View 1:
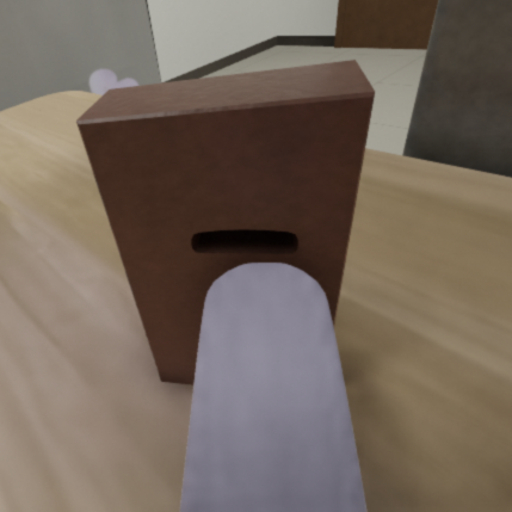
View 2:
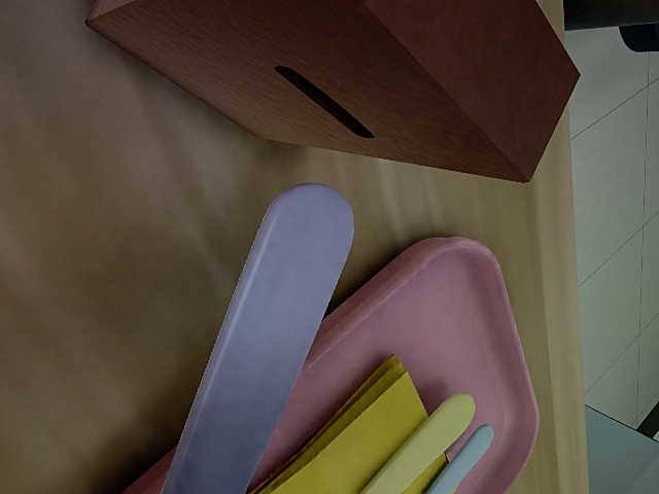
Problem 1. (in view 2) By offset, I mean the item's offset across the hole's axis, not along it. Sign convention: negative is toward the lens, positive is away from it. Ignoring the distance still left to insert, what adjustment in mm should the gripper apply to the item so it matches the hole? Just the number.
1

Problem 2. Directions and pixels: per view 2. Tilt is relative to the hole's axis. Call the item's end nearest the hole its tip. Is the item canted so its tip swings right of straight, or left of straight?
Left

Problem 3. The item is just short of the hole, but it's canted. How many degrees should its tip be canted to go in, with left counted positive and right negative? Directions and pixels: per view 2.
-3°

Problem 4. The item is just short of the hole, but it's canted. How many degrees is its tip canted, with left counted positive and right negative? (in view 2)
+3°

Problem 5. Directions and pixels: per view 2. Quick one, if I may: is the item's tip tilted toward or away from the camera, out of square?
Away

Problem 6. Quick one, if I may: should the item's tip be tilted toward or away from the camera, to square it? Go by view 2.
Toward

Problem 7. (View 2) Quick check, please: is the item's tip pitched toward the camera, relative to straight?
No

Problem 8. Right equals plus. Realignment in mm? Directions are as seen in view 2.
-7 mm
